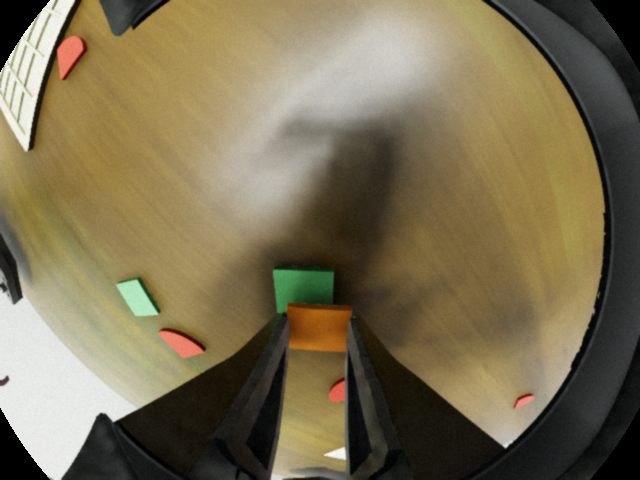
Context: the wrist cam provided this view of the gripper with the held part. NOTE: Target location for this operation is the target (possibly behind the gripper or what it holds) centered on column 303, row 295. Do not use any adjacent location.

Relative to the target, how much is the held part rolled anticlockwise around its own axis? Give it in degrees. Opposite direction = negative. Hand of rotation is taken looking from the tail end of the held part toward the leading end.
-1

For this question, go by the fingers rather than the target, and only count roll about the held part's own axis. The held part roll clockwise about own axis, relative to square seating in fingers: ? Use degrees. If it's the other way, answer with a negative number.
0

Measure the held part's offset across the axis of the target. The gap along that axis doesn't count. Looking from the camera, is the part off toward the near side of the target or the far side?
Far side

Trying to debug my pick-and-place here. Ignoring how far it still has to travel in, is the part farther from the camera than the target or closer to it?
Farther

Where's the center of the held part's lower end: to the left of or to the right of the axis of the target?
right

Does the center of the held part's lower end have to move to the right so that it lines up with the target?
no

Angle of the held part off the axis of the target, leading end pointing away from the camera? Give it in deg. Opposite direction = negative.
-1

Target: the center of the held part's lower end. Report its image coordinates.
[318, 326]

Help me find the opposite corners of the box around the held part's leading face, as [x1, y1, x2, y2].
[287, 301, 351, 346]

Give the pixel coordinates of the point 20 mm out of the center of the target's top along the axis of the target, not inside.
[297, 328]

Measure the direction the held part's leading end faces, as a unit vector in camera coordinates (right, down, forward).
[0.06, -0.44, 0.90]

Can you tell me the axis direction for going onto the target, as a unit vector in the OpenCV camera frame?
[0.07, -0.42, 0.90]

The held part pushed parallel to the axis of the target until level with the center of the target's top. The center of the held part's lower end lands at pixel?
[320, 311]

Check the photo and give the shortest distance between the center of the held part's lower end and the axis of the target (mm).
11.3 mm
